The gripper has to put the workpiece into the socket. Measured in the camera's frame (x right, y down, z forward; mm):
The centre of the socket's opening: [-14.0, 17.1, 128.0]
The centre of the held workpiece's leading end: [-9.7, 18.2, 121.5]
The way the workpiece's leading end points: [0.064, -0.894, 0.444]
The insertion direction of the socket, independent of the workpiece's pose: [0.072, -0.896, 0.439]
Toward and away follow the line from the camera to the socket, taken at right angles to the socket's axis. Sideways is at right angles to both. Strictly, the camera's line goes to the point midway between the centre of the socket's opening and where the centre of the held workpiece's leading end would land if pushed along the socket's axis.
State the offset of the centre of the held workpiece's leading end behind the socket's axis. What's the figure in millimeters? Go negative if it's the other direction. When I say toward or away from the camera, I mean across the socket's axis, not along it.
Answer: -5.8
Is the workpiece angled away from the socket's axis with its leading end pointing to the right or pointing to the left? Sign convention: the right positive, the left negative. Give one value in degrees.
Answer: 0
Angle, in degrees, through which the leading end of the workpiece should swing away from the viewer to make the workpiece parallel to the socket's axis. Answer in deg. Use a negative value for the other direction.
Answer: 0
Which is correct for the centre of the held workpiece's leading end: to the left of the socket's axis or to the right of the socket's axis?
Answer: right
